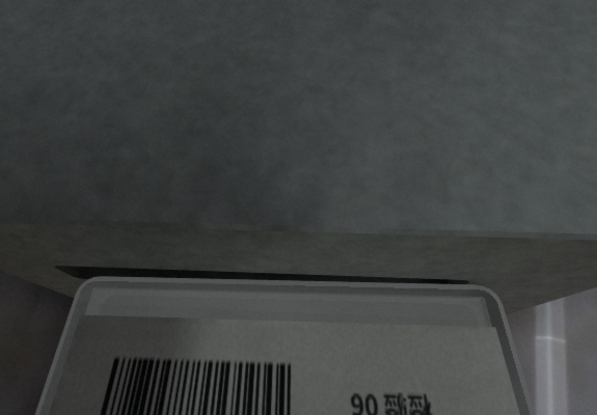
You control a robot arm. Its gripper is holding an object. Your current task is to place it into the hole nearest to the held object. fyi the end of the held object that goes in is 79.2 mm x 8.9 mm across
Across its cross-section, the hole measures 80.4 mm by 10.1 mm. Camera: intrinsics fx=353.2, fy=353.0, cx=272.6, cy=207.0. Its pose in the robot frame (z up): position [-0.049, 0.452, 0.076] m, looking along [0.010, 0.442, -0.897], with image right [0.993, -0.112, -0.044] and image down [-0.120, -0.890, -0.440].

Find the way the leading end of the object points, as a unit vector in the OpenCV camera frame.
[0.04, -0.85, 0.52]

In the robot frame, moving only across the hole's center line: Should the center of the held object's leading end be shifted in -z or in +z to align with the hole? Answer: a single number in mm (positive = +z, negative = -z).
0

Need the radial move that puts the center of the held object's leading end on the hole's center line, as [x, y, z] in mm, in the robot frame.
[-5.5, 0.9, -0.4]

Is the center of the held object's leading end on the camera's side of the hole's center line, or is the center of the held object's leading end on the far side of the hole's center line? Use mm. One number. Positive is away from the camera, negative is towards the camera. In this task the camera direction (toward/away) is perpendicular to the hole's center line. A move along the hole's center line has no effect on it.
-1

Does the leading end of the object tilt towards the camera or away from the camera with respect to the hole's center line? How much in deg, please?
Away, 5°

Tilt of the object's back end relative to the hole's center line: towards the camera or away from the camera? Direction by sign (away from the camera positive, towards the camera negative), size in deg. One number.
-5

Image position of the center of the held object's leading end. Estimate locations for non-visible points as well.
(283, 284)

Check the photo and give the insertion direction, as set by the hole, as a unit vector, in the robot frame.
[0.16, 0.99, 0.00]

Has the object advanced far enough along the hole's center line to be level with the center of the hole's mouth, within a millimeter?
Yes

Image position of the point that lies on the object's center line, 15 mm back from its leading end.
(280, 366)

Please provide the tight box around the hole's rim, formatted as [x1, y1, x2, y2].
[49, 265, 473, 292]

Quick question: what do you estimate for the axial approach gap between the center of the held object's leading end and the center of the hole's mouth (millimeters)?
1 mm

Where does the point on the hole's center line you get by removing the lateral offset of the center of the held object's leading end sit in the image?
(255, 283)

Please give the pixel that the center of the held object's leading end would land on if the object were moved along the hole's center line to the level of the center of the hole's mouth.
(283, 279)
